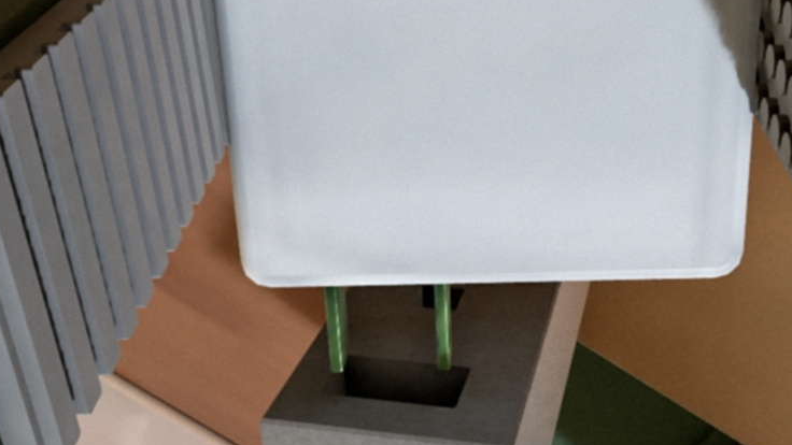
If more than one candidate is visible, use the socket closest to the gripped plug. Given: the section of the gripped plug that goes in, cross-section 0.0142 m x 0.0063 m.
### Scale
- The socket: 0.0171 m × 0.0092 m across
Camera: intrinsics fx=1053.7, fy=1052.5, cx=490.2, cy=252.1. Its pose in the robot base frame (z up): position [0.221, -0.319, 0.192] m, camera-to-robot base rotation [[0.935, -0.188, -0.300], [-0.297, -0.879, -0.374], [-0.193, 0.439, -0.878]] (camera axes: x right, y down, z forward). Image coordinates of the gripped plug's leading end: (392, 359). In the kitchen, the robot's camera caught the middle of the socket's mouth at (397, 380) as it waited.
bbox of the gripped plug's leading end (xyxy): [330, 346, 451, 373]
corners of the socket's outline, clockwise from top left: (343, 354), (471, 367), (455, 408), (319, 393)
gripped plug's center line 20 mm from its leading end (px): (383, 203)
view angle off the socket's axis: 57°
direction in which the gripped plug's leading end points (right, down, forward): [0.02, 0.93, 0.36]
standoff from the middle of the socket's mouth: 4 mm
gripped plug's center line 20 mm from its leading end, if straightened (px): (384, 209)
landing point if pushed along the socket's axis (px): (394, 389)

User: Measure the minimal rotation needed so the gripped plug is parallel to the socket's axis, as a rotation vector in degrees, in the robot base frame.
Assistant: [5, -1, -2]

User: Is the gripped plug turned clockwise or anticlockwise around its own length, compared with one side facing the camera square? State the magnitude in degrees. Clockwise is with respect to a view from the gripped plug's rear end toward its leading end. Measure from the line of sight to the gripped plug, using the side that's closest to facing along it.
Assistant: clockwise, 6°

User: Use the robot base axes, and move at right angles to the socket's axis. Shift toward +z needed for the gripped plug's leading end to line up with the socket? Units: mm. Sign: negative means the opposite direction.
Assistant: -2

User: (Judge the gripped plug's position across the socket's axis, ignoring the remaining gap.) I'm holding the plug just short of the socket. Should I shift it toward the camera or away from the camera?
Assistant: I should shift it away from the camera.

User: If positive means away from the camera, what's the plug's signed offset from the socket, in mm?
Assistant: -2 mm

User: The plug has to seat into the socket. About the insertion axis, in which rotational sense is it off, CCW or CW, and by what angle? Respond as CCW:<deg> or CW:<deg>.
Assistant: CCW:12

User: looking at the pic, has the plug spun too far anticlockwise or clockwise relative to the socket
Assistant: anticlockwise

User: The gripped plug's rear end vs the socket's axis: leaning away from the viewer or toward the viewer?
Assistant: away

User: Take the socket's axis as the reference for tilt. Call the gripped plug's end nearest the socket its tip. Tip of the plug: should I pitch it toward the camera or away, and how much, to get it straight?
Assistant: Away, 5°

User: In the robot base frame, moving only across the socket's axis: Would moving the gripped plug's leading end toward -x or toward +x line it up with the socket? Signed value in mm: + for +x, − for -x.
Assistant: 0

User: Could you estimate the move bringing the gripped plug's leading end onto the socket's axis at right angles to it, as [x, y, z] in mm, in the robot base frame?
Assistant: [-0.2, 0.1, -2.0]
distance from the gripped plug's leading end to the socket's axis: 2 mm
